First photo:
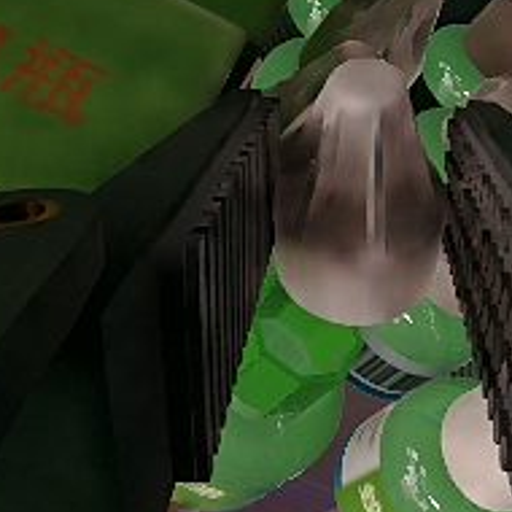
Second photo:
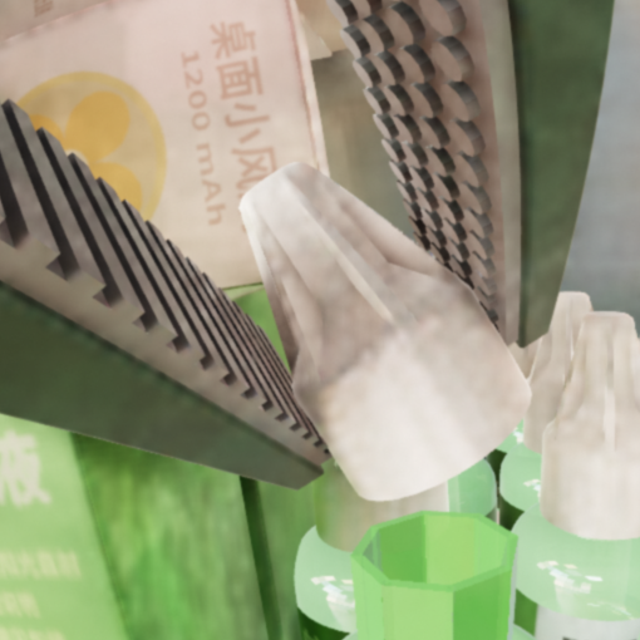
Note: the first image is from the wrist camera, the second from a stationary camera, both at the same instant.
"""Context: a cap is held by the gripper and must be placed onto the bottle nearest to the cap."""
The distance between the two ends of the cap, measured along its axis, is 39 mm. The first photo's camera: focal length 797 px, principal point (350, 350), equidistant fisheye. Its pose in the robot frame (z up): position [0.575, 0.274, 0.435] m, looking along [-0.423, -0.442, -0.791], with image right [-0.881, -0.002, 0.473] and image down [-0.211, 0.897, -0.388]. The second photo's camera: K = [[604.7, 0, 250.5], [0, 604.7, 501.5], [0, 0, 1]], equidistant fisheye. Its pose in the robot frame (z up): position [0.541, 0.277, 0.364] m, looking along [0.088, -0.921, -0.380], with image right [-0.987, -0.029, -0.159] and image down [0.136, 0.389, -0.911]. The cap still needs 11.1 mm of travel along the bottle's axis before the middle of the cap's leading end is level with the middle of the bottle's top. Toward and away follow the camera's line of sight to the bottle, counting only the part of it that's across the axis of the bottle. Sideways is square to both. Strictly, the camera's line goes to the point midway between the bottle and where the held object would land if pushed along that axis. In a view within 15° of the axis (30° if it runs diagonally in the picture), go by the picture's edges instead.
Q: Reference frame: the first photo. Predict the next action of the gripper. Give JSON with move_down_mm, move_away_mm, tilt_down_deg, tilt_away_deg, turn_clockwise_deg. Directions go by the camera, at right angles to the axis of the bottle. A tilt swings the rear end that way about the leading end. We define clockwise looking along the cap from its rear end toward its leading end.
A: {"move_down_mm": 2.8, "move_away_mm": -9.3, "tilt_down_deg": 22, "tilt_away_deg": 16, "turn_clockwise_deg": 0}
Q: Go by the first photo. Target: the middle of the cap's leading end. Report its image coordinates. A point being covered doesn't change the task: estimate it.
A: (357, 254)
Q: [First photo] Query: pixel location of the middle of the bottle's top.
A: (307, 326)
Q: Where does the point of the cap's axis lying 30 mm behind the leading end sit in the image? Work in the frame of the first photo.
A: (365, 129)
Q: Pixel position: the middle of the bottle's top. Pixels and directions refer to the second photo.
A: (436, 546)
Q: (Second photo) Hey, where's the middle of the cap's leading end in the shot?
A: (440, 436)
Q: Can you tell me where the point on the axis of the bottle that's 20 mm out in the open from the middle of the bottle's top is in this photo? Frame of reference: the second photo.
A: (428, 388)
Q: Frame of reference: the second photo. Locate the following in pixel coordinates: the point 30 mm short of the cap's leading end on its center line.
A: (312, 240)
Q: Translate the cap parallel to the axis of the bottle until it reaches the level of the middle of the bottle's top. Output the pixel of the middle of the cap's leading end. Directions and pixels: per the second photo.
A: (444, 512)
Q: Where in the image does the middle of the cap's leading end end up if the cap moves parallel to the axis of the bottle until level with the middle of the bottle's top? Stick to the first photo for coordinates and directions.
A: (326, 285)
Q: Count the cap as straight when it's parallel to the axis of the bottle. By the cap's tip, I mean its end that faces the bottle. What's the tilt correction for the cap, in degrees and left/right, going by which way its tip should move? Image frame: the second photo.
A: 26° left
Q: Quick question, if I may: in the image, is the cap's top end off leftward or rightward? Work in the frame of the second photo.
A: It is off 26° leftward.
